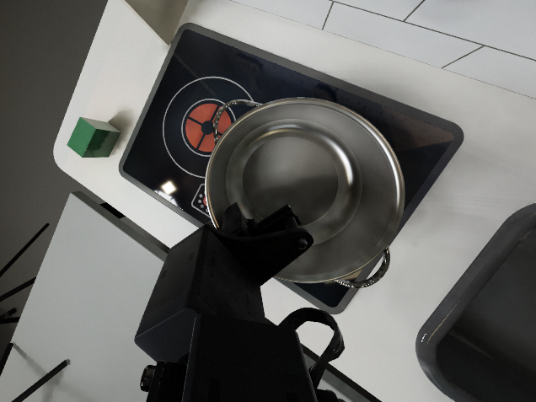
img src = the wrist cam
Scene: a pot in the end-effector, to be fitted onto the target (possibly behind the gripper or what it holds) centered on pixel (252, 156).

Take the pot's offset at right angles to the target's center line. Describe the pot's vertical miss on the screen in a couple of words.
Too far down
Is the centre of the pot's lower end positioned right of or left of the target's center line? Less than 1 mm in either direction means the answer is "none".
right
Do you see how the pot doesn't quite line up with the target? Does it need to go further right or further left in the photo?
It needs to go further left.
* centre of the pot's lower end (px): [287, 181]
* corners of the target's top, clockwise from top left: [184, 26], [457, 134], [334, 310], [121, 169]
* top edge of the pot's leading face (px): [287, 128]
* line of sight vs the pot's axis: 7°
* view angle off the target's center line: 5°
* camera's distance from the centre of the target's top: 21.1 cm
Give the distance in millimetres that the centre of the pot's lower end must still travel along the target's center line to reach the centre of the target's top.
Can't tell exactly from nearly end-on: roughly 5 to 27 mm. A side view would settle it.
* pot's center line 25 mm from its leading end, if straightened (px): [289, 185]
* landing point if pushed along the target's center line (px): [286, 180]
